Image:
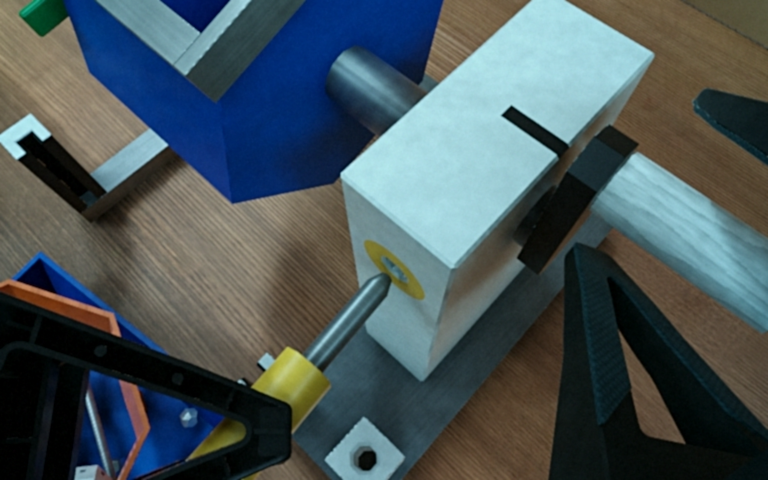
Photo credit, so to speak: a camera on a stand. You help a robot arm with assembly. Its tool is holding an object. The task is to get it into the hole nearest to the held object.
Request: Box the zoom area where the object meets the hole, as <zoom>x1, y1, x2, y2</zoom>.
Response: <zoom>310, 220, 420, 330</zoom>
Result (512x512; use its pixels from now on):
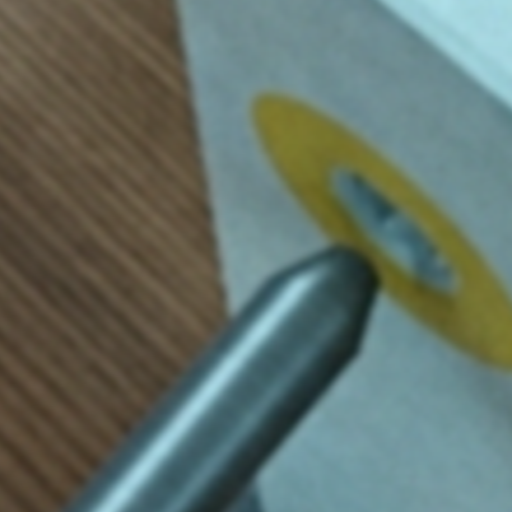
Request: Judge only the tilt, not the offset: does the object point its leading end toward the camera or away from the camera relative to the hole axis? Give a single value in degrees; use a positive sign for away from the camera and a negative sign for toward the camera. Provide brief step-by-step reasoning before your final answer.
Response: Leading end at (359, 261)
10 mm back along its center line: (266, 371)
If it were straight, that would be at (258, 368)
The difference has a component of 2.4 px toward the camera
At about 3.0 px/mm, that's 2.4 / 3.0 = 0.8 mm
Its back end leans asin(0.8 / 10) = 5° that way, so its leading end points away from the camera
=> 5
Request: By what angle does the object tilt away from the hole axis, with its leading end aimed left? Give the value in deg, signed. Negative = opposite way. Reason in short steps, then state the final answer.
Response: Leading end at (359, 261)
10 mm back along its center line: (266, 371)
If it were straight, that would be at (258, 368)
The difference has a component of 7.7 px right
At about 15.21 px/mm, that's 7.7 / 15.21 = 0.5 mm
Its back end leans asin(0.5 / 10) = 3° that way, so its leading end points left
=> 3
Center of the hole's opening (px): (389, 232)
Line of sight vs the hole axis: 74°
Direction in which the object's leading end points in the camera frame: [0.62, -0.69, 0.37]
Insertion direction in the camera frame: [0.67, -0.68, 0.29]
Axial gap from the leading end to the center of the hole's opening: 2.9 mm
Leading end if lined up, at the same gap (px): (361, 262)
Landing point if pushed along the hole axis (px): (388, 232)
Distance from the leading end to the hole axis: 0.2 mm
